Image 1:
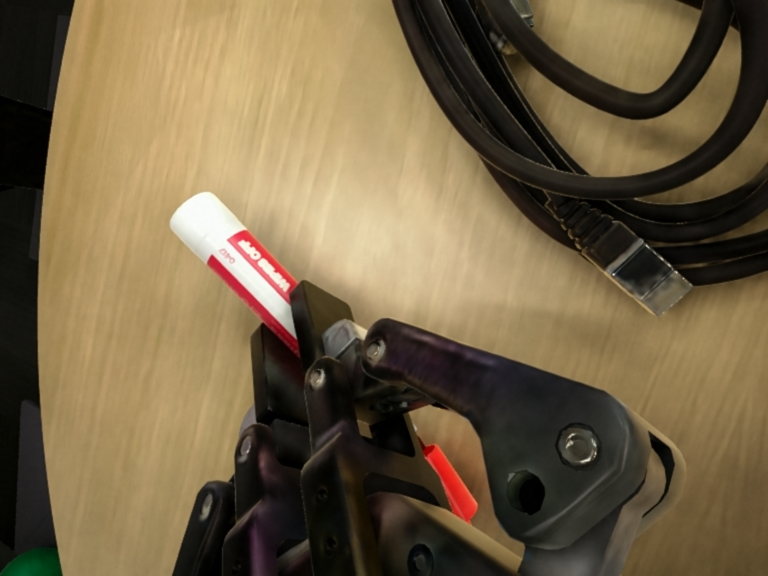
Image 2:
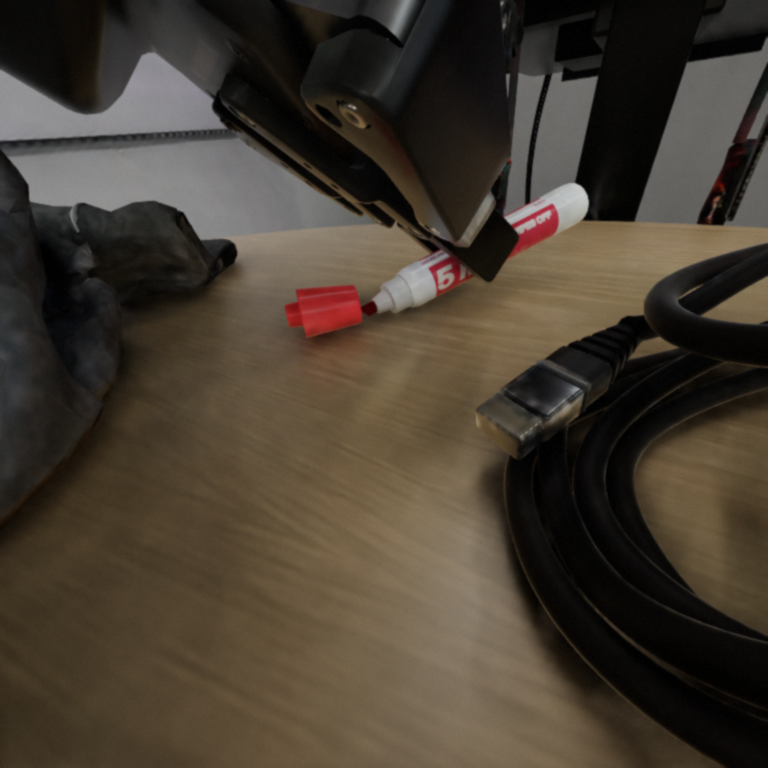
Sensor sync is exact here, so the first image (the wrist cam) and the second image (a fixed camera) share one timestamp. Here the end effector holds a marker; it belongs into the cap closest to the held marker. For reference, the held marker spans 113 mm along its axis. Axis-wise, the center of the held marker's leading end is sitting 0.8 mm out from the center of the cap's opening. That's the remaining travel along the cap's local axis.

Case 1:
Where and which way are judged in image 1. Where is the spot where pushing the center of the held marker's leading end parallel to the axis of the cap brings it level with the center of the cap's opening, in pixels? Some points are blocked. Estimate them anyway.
(424, 451)

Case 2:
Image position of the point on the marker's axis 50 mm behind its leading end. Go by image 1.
(321, 344)

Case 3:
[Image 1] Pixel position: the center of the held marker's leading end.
(423, 449)

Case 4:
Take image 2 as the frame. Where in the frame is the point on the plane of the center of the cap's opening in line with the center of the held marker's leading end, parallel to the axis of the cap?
(359, 312)

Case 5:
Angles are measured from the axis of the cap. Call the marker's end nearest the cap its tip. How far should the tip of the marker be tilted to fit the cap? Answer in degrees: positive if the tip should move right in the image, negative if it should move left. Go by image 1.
-14°

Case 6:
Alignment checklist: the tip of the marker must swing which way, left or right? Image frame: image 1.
left

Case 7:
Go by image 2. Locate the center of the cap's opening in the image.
(357, 304)

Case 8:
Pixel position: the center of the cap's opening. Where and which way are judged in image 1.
(417, 456)

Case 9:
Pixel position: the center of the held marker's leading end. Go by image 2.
(360, 312)

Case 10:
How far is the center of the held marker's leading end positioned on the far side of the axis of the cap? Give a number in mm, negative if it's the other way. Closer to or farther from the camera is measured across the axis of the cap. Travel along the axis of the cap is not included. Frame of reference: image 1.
+2

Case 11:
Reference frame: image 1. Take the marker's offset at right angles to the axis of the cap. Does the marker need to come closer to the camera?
Yes.

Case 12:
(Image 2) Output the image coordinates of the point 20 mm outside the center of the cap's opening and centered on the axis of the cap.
(403, 295)

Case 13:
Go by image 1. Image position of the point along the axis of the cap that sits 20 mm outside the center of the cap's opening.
(387, 404)

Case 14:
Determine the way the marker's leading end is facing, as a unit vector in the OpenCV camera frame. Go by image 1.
[0.70, 0.72, 0.03]

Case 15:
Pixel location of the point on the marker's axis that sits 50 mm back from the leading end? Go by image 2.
(461, 259)

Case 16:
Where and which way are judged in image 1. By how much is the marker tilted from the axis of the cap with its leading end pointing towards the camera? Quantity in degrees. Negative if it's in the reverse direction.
-8

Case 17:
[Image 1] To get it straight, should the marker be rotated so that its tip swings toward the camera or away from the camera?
Toward the camera
